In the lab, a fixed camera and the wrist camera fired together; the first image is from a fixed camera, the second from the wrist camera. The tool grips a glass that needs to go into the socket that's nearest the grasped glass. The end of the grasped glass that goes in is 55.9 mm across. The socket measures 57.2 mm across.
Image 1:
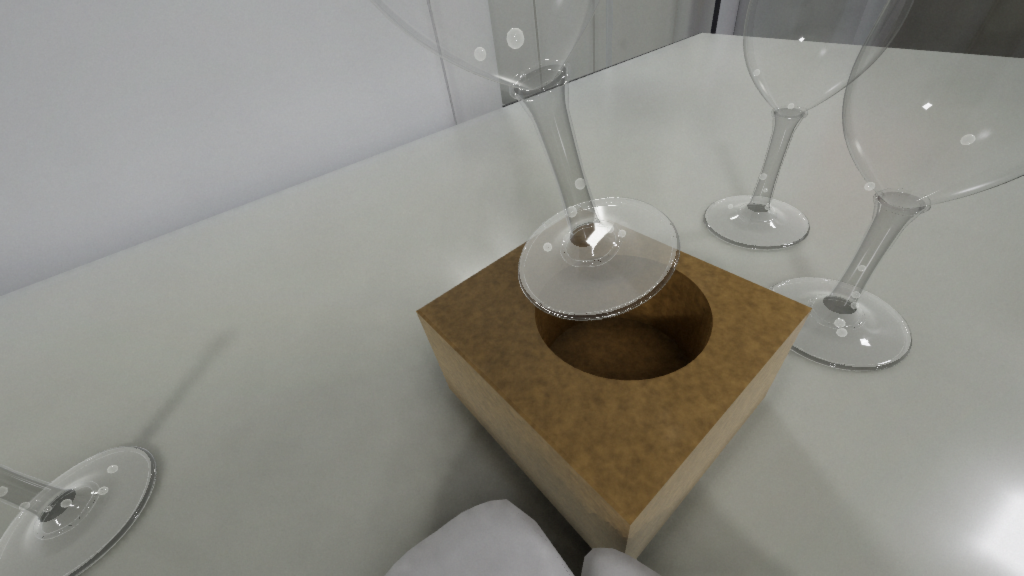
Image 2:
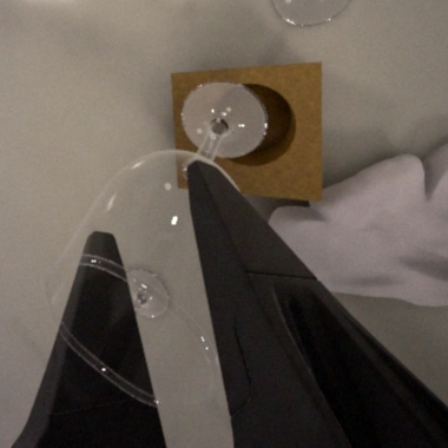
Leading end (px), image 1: [594, 255]
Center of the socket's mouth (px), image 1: [619, 308]
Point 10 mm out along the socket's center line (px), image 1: [620, 286]
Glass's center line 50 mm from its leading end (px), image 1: [554, 129]
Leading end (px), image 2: [222, 119]
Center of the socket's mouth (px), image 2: [248, 125]
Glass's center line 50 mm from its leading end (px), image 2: [204, 158]
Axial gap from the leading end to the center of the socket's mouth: 11 mm
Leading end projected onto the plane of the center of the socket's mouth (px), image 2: [224, 117]
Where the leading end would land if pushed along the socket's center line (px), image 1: [594, 278]
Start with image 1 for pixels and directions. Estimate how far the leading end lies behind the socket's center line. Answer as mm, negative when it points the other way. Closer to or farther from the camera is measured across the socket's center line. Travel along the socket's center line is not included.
15
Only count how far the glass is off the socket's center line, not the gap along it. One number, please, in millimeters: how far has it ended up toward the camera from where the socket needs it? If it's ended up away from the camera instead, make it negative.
-15 mm
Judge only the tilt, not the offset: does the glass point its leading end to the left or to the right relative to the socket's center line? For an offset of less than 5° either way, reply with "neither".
Right
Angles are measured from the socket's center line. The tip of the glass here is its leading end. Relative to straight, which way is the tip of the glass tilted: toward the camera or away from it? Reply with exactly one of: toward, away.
away
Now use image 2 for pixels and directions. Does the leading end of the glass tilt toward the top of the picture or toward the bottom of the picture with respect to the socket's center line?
Up
